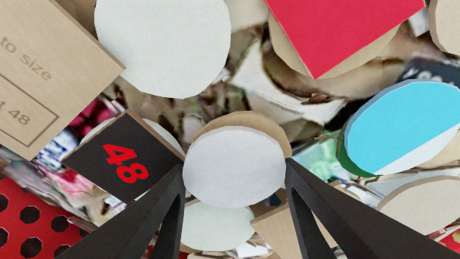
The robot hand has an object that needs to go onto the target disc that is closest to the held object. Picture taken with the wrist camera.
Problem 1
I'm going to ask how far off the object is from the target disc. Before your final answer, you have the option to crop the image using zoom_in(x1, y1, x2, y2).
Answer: zoom_in(150, 40, 340, 230)
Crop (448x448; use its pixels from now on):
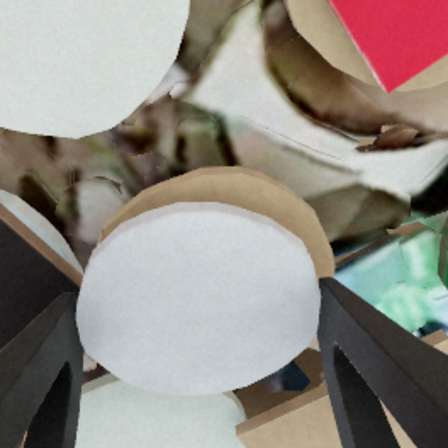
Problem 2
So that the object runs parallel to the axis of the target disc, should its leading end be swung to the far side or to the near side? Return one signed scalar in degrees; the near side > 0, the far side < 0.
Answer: 0
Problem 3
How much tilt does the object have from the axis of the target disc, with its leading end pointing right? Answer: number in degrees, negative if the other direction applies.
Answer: 0
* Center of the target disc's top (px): (211, 284)
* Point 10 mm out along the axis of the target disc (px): (214, 314)
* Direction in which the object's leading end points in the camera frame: [-0.05, -0.52, 0.85]
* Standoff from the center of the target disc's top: 6 mm
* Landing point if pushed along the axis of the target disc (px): (197, 288)
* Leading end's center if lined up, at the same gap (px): (213, 302)
